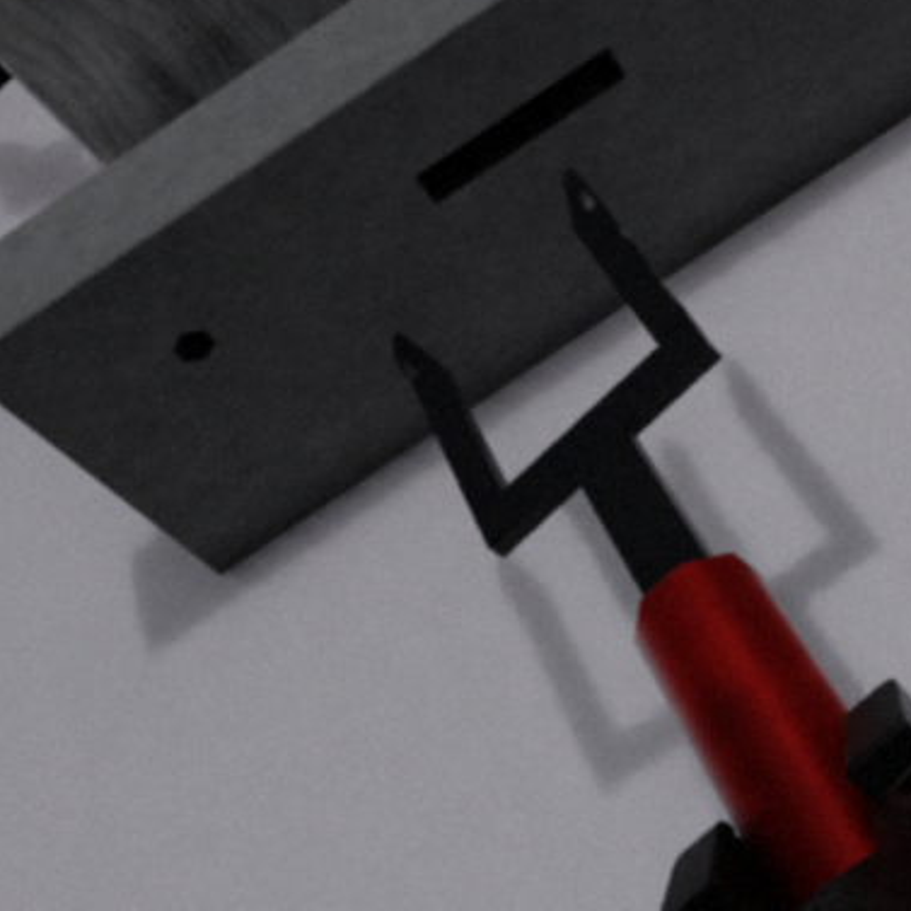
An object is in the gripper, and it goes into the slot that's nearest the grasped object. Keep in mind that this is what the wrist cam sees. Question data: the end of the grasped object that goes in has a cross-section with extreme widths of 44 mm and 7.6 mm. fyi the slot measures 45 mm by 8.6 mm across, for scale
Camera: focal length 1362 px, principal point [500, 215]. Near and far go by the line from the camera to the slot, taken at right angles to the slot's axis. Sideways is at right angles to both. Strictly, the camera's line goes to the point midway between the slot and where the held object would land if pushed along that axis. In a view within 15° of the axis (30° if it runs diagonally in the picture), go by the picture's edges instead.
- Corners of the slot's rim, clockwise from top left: [414, 177], [609, 45], [626, 76], [435, 205]
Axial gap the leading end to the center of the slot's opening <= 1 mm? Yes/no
No
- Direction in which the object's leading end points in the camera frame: [-0.33, -0.50, 0.80]
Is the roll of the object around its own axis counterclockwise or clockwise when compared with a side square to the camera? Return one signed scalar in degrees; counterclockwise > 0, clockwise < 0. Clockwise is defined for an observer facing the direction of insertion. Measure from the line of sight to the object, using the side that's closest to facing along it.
16
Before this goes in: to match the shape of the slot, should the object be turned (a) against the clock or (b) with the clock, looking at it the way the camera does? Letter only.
b
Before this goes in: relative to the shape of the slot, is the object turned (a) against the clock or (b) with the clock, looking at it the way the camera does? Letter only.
a
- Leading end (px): [485, 259]
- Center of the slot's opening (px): [521, 126]
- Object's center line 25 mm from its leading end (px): [536, 342]
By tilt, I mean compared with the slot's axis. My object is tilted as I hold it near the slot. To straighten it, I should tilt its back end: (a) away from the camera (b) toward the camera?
a
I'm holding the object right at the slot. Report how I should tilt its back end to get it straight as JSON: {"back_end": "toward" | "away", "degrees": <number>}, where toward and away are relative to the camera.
{"back_end": "away", "degrees": 4}
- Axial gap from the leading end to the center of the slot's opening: 30.2 mm
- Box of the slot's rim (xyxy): [414, 45, 626, 205]
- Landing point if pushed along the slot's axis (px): [433, 168]
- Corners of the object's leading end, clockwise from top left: [389, 338], [568, 165], [583, 179], [405, 350]
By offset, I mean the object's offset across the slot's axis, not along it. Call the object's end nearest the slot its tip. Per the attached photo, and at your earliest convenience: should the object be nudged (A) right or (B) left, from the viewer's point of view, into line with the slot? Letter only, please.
A
